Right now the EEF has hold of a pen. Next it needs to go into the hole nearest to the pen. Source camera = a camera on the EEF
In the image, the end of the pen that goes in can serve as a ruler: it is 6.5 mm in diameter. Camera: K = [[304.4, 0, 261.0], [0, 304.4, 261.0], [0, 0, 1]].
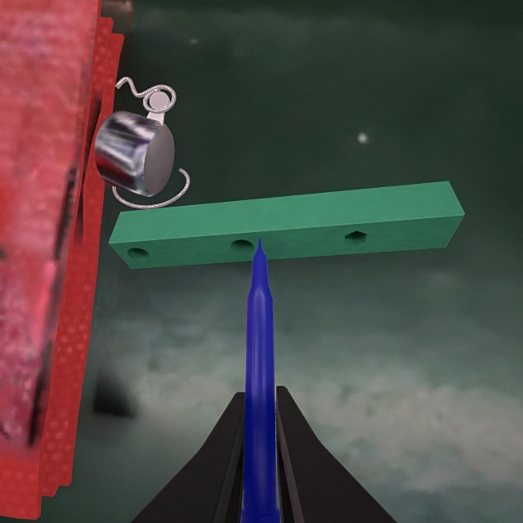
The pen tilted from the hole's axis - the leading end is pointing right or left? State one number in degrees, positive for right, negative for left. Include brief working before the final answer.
Leading end at [259, 238]
50 mm back along its center line: [259, 362]
If it were straight, that would be at [256, 356]
The difference has a component of 4.9 px right
At about 2.89 px/mm, that's 4.9 / 2.89 = 1.7 mm
Its tail end leans asin(1.7 / 50) = 2° that way, so its leading end points left
=> -2
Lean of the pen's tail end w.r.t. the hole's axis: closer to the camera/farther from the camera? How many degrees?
farther, 12 degrees
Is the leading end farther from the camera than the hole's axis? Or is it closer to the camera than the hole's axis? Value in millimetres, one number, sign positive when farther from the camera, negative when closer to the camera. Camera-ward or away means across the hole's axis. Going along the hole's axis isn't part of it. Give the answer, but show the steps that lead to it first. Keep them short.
Leading end at [259, 238], hole at [242, 247]
Gap along the axis ≈ 3.6 mm
Pushed straight in, it lands at [260, 232]
Its miss has a component of 15.5 px closer to the camera
Scale that way ≈ 1.41 px/mm
Offset = 15.5 / 1.41 = 11.0 mm
=> -11.0
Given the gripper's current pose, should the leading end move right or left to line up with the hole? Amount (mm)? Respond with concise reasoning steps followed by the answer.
Leading end at [259, 238], hole at [242, 247]
Gap along the axis ≈ 3.6 mm
Pushed straight in, it lands at [260, 232]
Its miss has a component of 17.1 px right
Scale that way ≈ 2.25 px/mm
Offset = 17.1 / 2.25 = 7.6 mm
=> left, 7.6 mm
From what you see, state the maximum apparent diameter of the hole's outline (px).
24 px
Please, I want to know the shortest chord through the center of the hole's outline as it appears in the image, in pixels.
14 px
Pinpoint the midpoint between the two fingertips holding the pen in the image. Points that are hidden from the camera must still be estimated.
[260, 403]
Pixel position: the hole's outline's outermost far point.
[242, 254]
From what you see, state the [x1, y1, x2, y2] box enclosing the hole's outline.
[230, 239, 254, 254]
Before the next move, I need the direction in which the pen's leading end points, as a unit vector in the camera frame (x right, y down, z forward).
[0.00, -0.92, 0.39]
